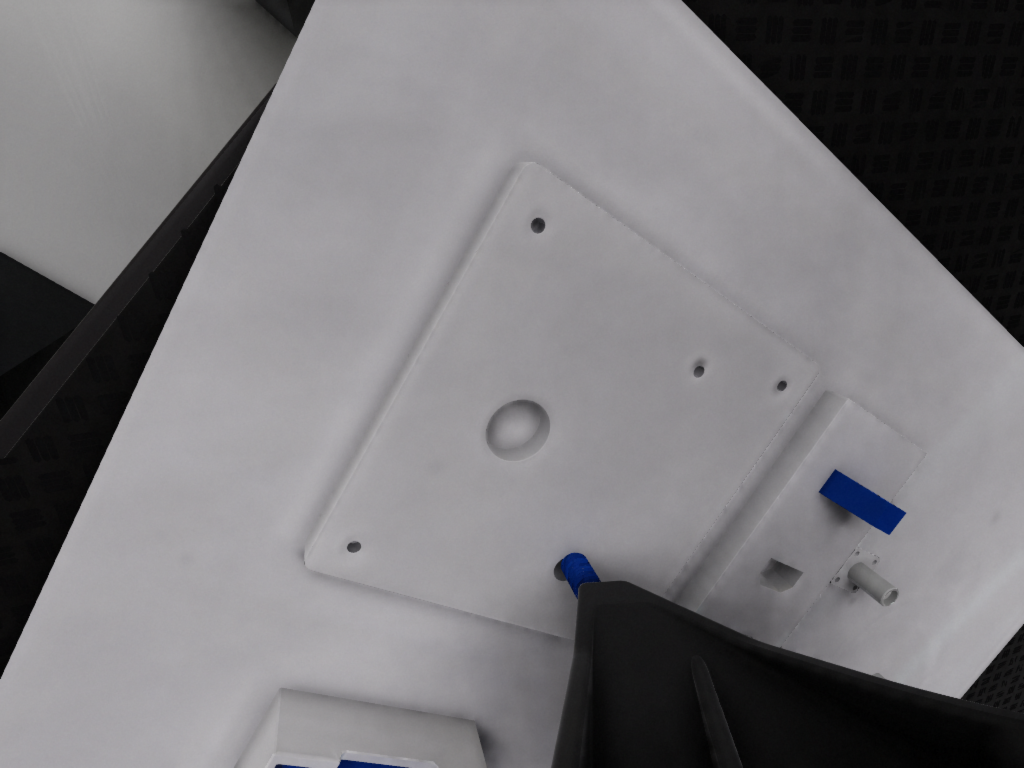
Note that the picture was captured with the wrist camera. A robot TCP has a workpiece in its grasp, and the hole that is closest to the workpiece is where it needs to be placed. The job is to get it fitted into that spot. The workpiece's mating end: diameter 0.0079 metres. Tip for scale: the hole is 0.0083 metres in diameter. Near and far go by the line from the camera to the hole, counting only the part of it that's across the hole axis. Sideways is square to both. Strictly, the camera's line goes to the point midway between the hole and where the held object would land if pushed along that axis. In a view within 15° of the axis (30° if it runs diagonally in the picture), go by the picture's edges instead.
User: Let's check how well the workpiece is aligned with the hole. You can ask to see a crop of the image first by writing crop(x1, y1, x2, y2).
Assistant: crop(510, 500, 610, 600)
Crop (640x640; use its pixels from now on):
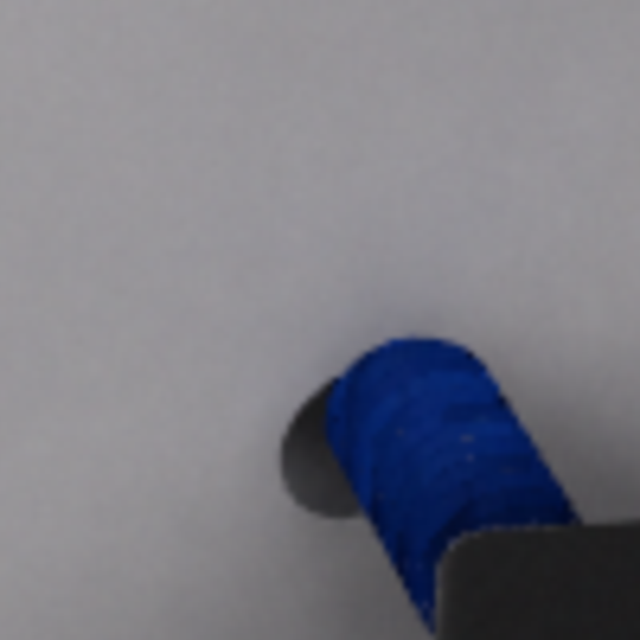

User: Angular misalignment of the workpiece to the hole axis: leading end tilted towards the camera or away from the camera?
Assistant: Away

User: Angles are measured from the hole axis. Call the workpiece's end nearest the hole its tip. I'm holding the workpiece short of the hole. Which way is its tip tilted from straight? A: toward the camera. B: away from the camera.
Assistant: B
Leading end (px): (409, 408)
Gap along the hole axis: 2 mm
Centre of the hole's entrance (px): (368, 443)
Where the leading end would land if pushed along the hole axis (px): (395, 386)
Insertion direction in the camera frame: [-0.29, -0.35, 0.89]

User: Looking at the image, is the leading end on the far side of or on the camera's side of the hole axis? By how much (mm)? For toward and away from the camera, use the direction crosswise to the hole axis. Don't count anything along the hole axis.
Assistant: Camera's side, 2 mm

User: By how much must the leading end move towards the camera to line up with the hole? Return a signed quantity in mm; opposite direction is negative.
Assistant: -2
